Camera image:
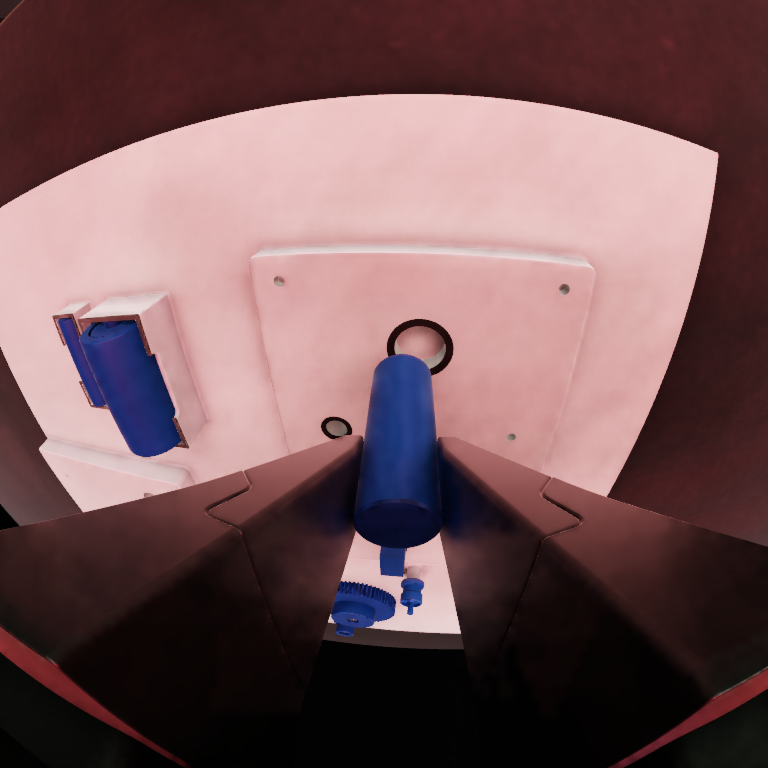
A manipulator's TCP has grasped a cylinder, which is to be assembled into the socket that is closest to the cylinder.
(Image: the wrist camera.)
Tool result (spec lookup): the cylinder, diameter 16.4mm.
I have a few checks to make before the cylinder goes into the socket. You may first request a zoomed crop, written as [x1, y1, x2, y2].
[250, 200, 620, 570]
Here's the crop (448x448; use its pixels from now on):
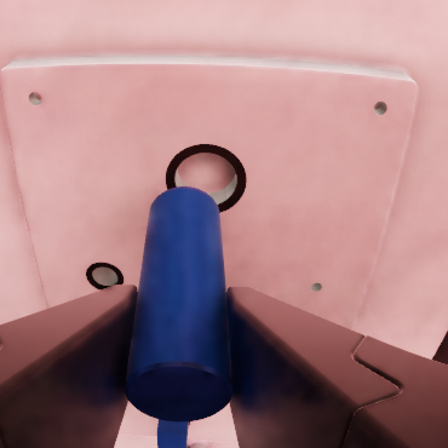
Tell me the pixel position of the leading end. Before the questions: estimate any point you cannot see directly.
(184, 216)
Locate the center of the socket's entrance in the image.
(205, 180)
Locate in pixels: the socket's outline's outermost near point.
(208, 152)
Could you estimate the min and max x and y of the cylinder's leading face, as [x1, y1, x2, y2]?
[149, 185, 219, 244]
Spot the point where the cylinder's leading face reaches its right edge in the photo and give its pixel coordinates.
(219, 218)
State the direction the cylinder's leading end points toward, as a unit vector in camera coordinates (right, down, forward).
[0.05, -0.57, 0.82]
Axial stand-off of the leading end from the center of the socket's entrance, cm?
2.16 cm
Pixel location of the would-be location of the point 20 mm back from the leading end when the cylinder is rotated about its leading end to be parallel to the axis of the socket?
(176, 272)
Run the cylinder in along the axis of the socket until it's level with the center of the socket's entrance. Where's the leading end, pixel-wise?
(190, 171)
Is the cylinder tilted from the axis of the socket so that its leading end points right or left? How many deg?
3° left
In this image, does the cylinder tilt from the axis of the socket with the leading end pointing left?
yes
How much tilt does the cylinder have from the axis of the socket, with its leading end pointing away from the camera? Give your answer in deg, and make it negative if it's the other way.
0
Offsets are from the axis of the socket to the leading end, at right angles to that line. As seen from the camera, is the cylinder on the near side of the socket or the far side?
near
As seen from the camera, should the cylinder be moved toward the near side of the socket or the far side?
far
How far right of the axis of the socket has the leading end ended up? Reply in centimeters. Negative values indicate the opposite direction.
-0.45
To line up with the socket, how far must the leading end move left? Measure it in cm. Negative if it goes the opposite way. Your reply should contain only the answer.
-0.45
